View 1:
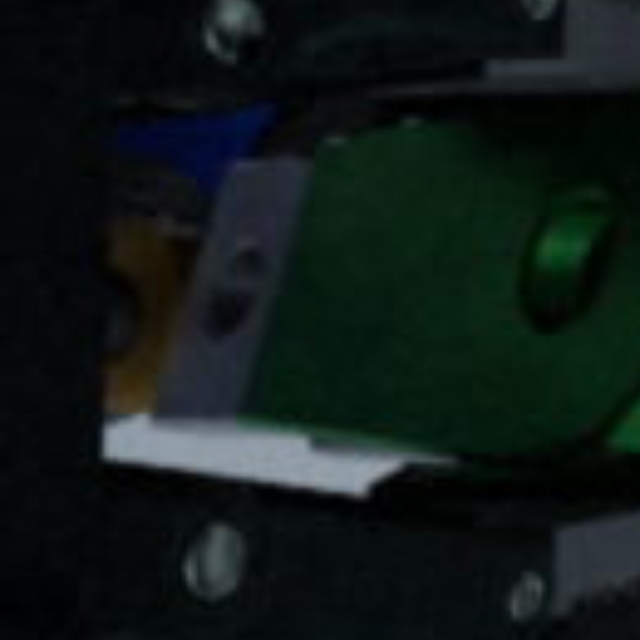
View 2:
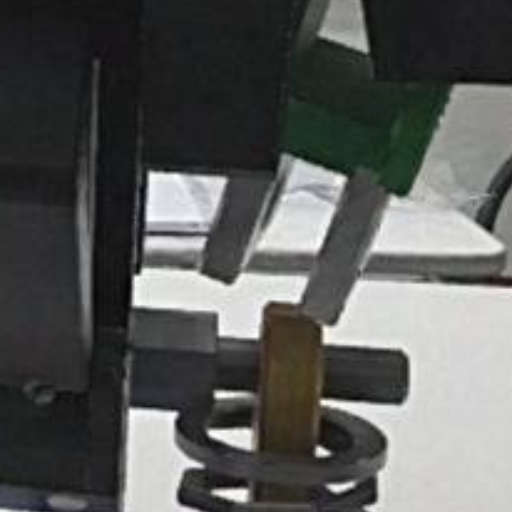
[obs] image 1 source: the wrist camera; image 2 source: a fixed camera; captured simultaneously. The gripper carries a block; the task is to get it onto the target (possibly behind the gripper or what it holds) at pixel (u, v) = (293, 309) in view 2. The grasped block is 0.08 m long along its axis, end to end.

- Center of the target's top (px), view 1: (216, 334)
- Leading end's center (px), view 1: (294, 315)
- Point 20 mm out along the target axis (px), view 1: (370, 379)
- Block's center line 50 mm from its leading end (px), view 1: (600, 301)
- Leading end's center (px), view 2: (283, 265)
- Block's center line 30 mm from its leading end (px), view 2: (355, 73)
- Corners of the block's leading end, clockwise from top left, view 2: (238, 205), (368, 257), (334, 332), (192, 274)
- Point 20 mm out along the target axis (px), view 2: (301, 170)
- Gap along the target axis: 7.1 mm
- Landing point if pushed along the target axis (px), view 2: (280, 314)
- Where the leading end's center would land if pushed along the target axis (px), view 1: (241, 300)

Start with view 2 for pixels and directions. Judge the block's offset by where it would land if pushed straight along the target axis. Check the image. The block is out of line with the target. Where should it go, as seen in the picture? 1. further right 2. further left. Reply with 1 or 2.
1

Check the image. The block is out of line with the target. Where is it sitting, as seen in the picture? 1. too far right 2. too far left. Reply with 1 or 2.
2

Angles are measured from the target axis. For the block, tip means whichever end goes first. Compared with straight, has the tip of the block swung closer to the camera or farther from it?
farther

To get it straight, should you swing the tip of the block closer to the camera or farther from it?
closer

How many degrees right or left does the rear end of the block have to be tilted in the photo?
15° left.

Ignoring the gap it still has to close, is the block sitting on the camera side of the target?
Yes

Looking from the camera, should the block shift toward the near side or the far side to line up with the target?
Far side
